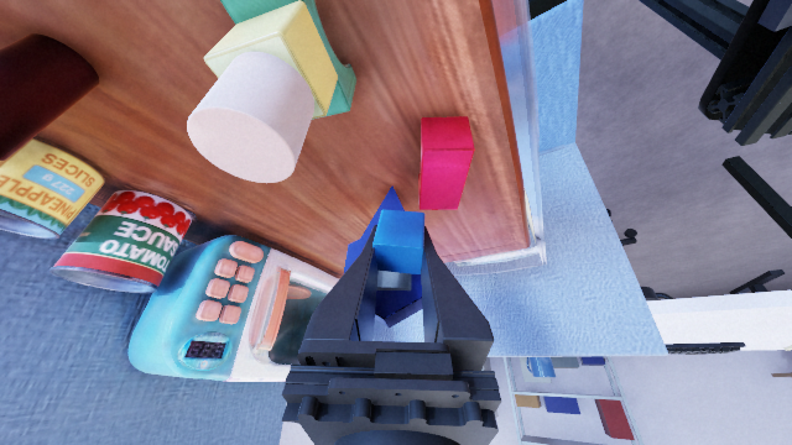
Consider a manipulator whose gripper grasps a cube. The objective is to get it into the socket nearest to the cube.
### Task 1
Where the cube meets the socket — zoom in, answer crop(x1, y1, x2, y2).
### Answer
crop(360, 190, 490, 320)
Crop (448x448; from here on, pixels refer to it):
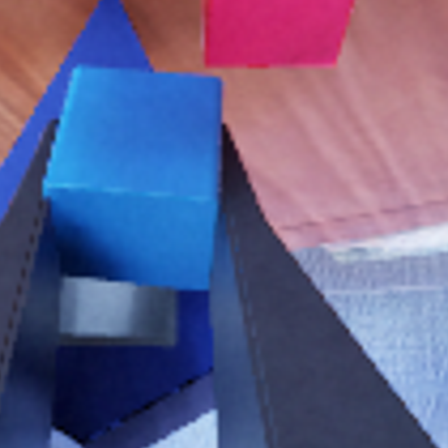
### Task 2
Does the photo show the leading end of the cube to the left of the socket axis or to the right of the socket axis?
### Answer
Right
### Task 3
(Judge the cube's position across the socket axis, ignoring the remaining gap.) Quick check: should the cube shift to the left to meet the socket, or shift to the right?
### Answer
It should shift to the left.
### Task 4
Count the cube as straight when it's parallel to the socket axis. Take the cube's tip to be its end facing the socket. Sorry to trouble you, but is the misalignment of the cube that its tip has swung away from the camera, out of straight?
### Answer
No
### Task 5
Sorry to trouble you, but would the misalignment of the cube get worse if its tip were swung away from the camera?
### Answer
No
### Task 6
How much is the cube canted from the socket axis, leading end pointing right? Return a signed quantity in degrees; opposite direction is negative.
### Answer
-5
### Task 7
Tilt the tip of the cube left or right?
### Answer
Right
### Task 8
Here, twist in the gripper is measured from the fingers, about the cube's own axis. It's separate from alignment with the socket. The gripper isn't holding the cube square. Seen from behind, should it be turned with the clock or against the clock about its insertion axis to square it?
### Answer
It should be turned against the clock.
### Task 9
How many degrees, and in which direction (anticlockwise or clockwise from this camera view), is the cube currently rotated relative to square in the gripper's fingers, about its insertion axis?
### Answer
6°, clockwise
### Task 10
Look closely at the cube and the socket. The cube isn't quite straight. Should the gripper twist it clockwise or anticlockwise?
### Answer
anticlockwise
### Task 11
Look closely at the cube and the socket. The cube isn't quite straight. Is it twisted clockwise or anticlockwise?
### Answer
clockwise
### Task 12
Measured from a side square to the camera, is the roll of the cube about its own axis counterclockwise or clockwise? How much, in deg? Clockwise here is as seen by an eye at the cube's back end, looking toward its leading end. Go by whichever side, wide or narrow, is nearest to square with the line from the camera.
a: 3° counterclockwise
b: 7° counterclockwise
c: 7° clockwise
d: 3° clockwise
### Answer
c
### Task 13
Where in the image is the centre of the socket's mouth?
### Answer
(92, 262)
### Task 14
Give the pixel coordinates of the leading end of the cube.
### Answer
(140, 222)
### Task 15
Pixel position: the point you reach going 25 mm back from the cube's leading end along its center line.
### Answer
(139, 141)
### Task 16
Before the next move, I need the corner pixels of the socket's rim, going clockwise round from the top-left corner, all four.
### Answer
(26, 196), (168, 196), (166, 335), (11, 333)
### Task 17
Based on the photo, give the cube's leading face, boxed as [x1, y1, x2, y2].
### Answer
[55, 160, 218, 292]
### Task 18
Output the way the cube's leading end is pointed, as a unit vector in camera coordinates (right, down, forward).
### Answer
[0.02, 0.68, 0.73]
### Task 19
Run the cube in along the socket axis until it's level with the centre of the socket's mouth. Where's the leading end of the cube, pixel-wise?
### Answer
(143, 240)
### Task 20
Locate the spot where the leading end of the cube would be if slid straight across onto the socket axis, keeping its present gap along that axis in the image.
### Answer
(87, 245)
